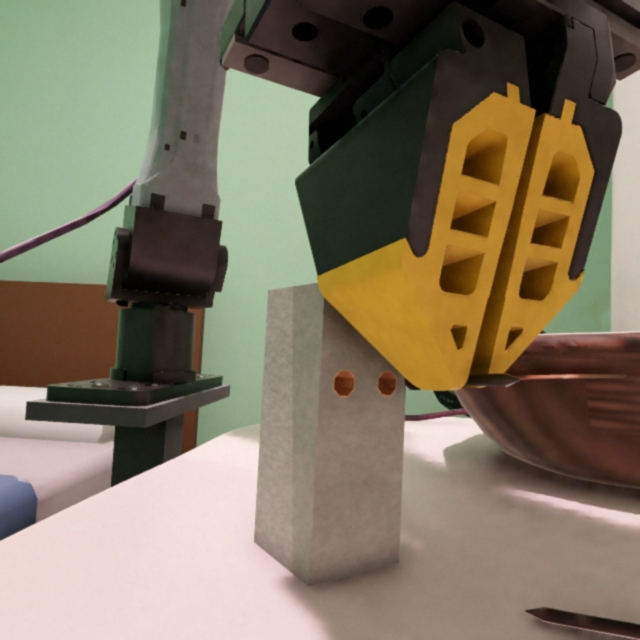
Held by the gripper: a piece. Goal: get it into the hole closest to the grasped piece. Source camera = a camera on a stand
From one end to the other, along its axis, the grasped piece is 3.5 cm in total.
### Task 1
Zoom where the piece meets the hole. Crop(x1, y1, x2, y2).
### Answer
crop(330, 310, 510, 490)
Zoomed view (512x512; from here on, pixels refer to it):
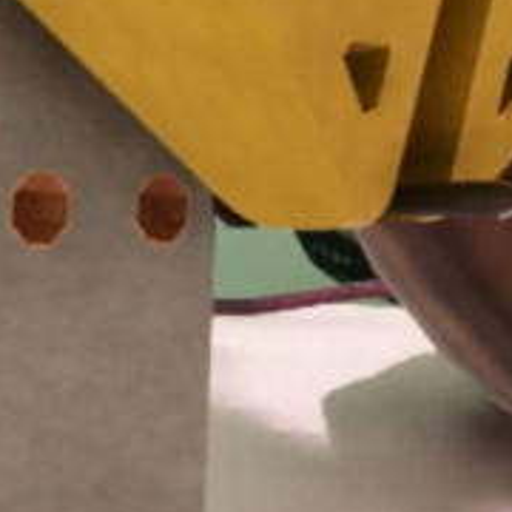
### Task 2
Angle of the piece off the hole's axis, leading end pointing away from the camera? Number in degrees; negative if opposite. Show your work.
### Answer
If it were straight, the piece would be seen about 44° from end-on
It's seen about 39° from end-on
Its tail end leans 44 - 39 = 5° toward the camera, so its leading end points away from the camera
Answer: 5
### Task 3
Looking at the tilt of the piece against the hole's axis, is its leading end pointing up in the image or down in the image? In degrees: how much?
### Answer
Down, 4°
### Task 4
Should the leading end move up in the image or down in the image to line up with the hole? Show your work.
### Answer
Leading end at (235, 198), hole at (162, 209)
Gap along the axis ≈ 7.3 mm
Pushed straight in, it lands at (183, 192)
Its miss has a component of 19.7 px up in the image
Scale that way ≈ 10.21 px/mm
Offset = 19.7 / 10.21 = 1.9 mm
Answer: Down
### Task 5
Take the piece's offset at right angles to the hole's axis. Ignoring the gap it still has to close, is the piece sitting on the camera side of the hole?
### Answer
No
